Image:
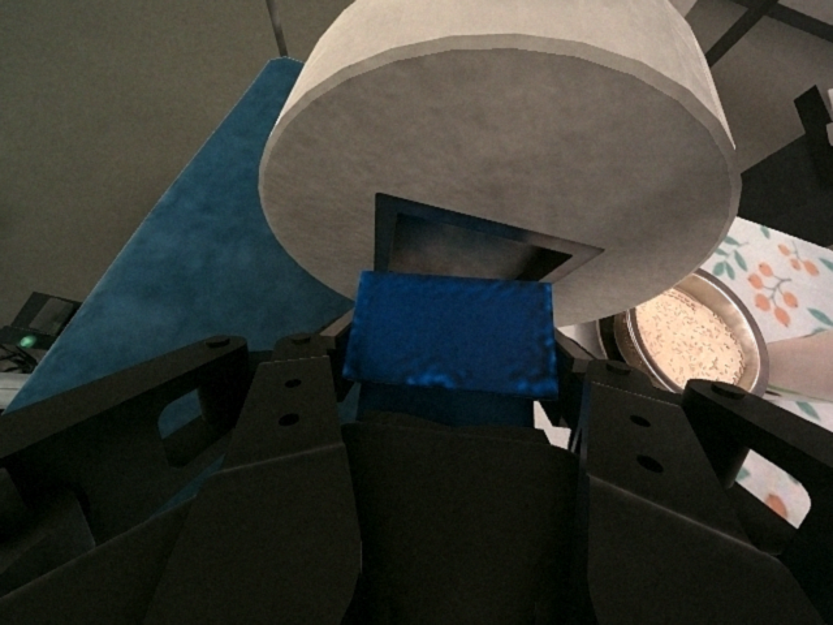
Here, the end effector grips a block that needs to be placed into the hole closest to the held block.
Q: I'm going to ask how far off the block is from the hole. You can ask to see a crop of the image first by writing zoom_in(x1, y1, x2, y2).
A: zoom_in(330, 170, 690, 530)
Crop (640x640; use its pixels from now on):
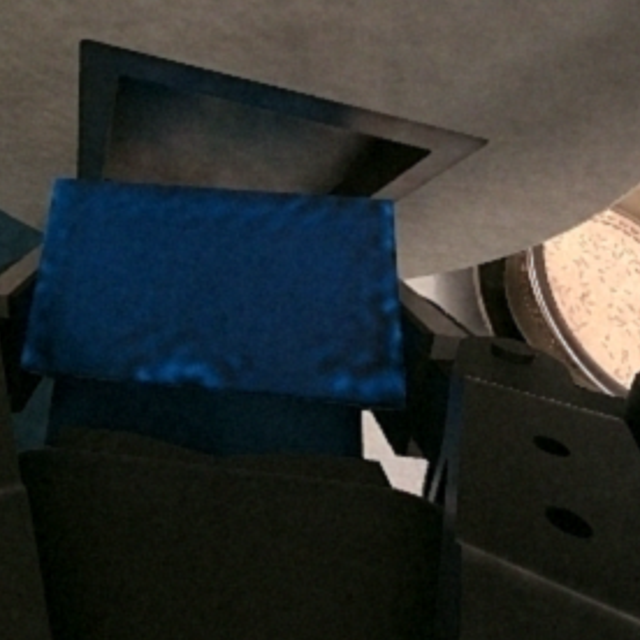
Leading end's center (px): (209, 245)
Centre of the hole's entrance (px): (228, 187)
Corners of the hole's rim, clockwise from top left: (114, 72), (434, 150), (293, 252), (97, 210)
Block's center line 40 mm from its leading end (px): (198, 414)
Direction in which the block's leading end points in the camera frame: [0.10, -0.94, 0.32]
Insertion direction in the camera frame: [0.16, -0.93, 0.34]
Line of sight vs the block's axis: 70 deg
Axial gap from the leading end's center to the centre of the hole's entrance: 16 mm
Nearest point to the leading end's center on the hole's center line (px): (221, 245)
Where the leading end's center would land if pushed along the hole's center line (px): (217, 188)
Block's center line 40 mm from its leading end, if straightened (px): (187, 413)
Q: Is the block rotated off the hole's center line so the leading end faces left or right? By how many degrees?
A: Left, 3 deg
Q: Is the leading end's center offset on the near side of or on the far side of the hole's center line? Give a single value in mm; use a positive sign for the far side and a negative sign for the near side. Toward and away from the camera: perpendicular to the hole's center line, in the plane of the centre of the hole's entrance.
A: 1
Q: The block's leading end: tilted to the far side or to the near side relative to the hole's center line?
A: Near side
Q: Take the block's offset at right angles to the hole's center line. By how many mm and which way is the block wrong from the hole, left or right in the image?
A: 3 mm left
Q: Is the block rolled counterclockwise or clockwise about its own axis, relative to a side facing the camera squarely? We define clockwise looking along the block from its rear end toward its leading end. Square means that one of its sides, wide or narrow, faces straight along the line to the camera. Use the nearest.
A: Clockwise
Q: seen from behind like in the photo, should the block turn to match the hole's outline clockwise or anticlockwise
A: clockwise
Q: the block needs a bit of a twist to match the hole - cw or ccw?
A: cw
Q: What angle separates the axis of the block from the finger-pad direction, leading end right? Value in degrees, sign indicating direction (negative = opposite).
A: 0
